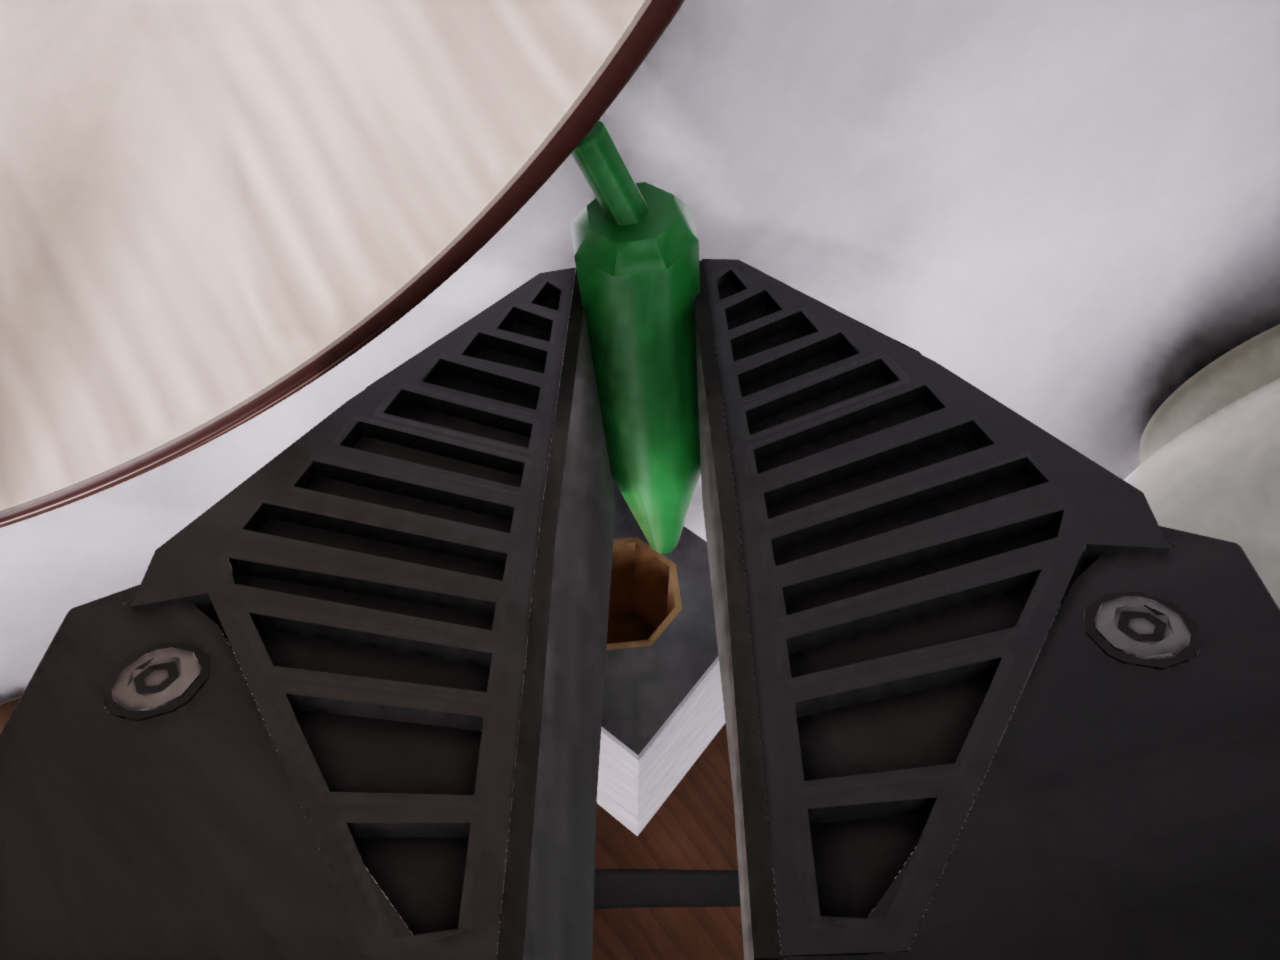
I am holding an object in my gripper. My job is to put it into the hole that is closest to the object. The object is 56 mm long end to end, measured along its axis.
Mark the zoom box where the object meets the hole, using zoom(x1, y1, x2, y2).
zoom(460, 290, 930, 760)
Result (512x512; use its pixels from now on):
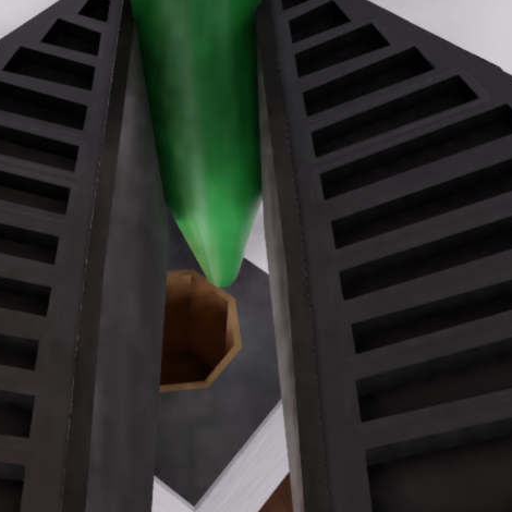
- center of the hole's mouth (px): (173, 329)
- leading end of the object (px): (222, 277)
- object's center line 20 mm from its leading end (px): (210, 157)
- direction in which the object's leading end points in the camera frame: [0.07, 0.60, 0.80]
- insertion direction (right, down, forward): [-0.01, 0.51, 0.86]
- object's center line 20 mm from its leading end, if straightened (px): (227, 176)
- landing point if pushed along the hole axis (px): (221, 293)
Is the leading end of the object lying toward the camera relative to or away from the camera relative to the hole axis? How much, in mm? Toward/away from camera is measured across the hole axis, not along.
4 mm away
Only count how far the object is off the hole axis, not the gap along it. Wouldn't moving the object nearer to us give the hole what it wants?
Yes
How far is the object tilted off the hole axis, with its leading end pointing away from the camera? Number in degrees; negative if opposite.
-6
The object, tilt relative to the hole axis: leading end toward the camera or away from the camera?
toward
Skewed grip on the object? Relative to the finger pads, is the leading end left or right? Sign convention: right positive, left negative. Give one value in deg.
0
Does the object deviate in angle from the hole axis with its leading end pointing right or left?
right
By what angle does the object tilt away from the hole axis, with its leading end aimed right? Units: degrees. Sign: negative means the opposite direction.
5
